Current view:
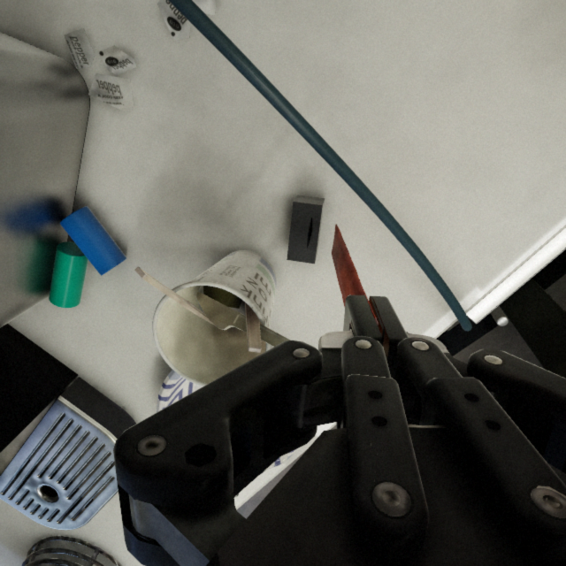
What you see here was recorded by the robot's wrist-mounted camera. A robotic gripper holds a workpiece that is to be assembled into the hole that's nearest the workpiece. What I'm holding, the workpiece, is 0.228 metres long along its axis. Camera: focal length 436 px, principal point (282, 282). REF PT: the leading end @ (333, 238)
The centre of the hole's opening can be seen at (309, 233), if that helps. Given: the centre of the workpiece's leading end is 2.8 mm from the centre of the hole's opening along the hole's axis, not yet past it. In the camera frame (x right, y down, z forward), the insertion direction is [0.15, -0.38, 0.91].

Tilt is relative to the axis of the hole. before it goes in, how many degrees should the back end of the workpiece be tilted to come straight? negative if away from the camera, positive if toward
-8°

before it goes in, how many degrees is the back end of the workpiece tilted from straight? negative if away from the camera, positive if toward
+8°

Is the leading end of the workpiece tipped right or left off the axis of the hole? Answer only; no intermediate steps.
left

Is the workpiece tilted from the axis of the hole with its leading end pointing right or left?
left
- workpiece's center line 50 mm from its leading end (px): (337, 250)
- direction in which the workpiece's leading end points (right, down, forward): [0.06, -0.27, 0.96]
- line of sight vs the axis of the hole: 17 degrees
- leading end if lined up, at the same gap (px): (309, 234)
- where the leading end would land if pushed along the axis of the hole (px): (334, 237)
